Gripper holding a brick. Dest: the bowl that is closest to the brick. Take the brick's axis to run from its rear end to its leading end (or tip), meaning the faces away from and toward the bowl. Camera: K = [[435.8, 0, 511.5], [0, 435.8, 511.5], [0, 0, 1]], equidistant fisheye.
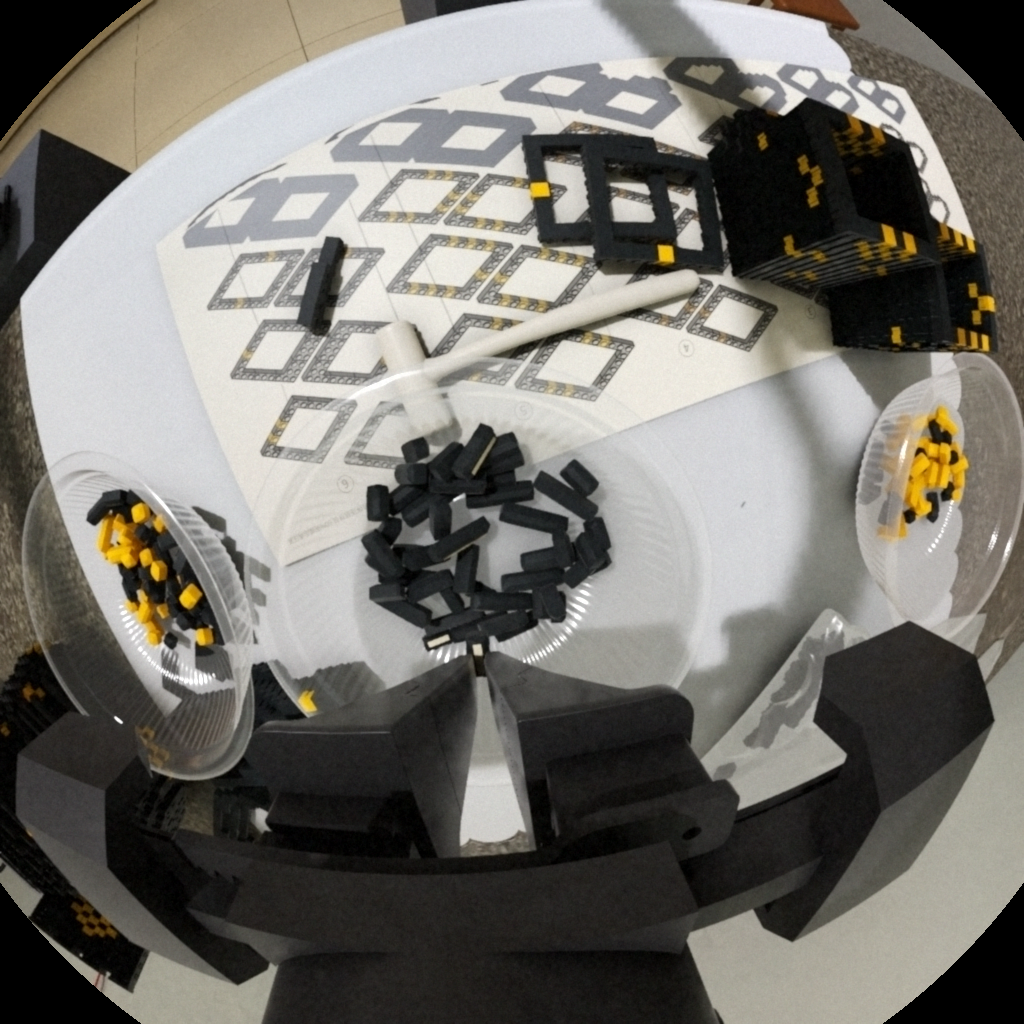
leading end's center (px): (479, 651)
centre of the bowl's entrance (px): (476, 626)
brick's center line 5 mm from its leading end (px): (479, 657)
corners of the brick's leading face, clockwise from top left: (464, 631), (488, 628), (494, 669), (471, 672)
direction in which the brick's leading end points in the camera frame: [-0.06, -0.06, 1.00]
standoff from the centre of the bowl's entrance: 4.5 mm
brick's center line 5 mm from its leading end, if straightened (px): (479, 659)
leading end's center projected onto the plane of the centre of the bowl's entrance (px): (479, 644)
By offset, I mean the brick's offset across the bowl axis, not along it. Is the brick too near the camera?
No
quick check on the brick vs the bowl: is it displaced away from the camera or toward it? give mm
away from the camera, 6.9 mm
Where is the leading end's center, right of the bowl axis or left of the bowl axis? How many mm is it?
right, 1.2 mm
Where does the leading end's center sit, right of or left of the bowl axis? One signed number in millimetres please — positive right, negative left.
1.2
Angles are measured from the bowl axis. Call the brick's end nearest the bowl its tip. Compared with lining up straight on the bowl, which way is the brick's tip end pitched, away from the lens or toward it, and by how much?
Away from the lens, 11°
